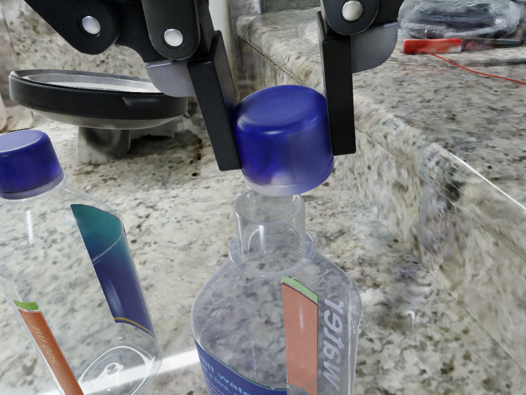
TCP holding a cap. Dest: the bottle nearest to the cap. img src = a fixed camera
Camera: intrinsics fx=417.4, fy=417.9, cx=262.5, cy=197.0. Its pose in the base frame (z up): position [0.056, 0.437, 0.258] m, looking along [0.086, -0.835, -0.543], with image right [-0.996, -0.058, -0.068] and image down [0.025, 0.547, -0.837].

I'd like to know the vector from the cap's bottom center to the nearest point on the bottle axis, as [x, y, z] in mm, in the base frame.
[7.2, 2.3, 0.0]

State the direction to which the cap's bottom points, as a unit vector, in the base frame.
[-0.10, -0.14, -0.98]

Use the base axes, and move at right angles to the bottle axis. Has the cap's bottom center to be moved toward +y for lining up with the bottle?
yes

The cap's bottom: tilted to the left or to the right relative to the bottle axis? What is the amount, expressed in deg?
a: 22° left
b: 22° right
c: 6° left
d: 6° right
d

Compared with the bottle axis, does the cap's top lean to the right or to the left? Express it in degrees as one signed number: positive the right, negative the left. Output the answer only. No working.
-6

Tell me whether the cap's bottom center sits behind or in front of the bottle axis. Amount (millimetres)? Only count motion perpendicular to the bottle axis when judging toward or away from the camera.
1.9 mm behind

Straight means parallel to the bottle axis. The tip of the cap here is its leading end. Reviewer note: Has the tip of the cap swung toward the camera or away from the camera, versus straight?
The tip has swung 8° away from the camera.

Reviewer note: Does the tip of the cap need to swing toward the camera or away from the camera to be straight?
The tip needs to swing 8° toward the camera.

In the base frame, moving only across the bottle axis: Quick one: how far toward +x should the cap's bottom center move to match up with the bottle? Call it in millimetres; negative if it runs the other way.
7.2

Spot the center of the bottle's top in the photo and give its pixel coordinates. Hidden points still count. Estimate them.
(268, 203)

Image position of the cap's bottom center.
(287, 166)

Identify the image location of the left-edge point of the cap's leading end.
(242, 173)

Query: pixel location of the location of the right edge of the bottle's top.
(305, 201)

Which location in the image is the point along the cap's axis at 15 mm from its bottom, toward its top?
(281, 128)

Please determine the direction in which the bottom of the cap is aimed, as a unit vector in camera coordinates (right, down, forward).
[0.18, 0.74, 0.64]

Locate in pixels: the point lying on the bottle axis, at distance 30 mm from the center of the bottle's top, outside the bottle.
(262, 123)

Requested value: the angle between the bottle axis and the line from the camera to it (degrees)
56

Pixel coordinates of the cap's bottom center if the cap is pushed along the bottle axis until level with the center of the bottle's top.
(289, 199)

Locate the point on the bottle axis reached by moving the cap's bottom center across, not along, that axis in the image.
(266, 170)

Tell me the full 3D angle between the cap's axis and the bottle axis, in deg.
10
